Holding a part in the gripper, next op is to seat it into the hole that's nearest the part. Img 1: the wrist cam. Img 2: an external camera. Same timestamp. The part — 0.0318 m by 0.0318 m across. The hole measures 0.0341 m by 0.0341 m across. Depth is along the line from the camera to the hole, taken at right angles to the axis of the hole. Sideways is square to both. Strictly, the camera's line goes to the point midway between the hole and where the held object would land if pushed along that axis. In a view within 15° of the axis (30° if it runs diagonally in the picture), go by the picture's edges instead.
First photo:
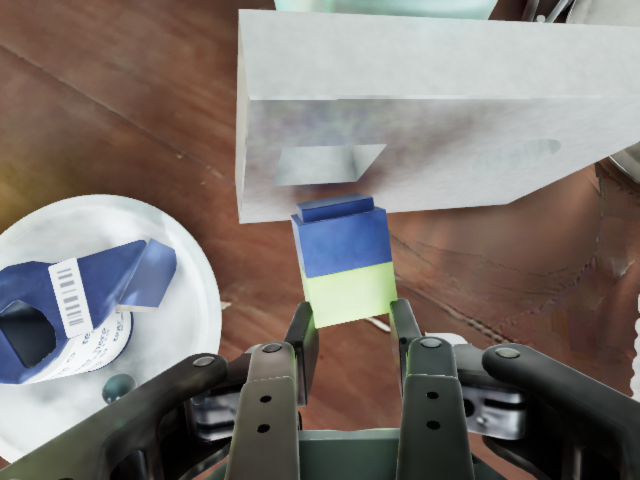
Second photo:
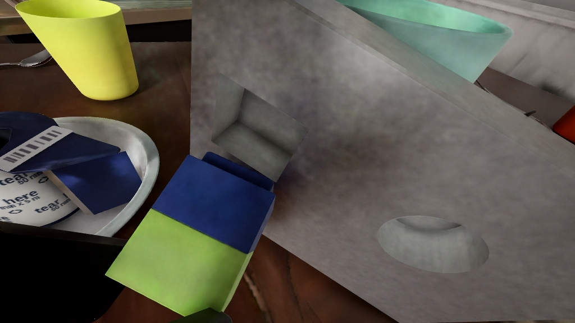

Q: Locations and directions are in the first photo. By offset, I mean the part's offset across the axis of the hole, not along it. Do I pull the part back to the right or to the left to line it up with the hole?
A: left
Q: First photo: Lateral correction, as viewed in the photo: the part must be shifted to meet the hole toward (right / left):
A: Left
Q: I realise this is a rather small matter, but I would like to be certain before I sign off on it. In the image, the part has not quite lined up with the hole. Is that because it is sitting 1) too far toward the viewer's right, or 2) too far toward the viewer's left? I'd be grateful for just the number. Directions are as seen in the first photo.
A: 1
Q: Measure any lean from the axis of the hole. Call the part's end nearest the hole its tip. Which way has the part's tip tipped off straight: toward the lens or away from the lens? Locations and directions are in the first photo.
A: Toward the lens, by 23°.
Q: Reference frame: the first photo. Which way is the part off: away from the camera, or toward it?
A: away
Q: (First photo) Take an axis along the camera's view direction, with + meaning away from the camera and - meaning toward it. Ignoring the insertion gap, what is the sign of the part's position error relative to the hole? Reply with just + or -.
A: +
